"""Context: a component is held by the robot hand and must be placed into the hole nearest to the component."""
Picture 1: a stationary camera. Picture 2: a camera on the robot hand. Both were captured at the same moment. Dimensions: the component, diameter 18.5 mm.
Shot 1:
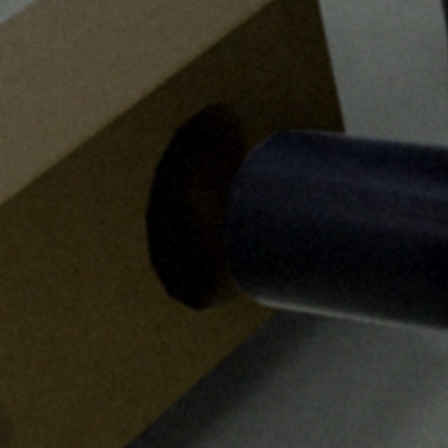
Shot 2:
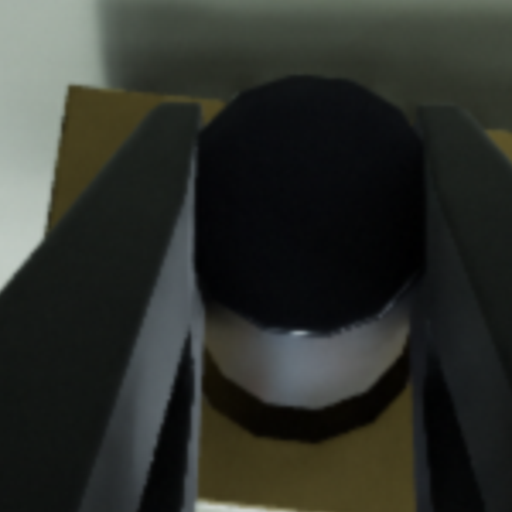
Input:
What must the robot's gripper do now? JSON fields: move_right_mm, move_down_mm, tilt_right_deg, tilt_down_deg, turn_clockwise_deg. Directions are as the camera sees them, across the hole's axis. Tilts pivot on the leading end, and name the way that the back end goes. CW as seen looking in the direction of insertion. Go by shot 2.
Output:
{"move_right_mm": -0.3, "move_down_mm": 0.0, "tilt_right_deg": -1, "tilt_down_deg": 0, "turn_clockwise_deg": 0}
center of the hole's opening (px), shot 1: [217, 207]
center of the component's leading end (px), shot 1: [278, 217]
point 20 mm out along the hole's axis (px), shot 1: [377, 227]
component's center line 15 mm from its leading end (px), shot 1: [405, 234]
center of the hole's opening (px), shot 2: [301, 305]
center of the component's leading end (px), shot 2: [304, 293]
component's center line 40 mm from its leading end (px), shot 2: [308, 211]
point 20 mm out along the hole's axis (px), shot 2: [300, 275]
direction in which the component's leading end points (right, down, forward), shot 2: [-0.01, 0.33, 0.94]
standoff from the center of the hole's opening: 8.3 mm
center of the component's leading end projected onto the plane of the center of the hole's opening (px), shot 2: [304, 305]
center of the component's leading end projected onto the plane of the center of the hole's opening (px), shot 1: [216, 209]
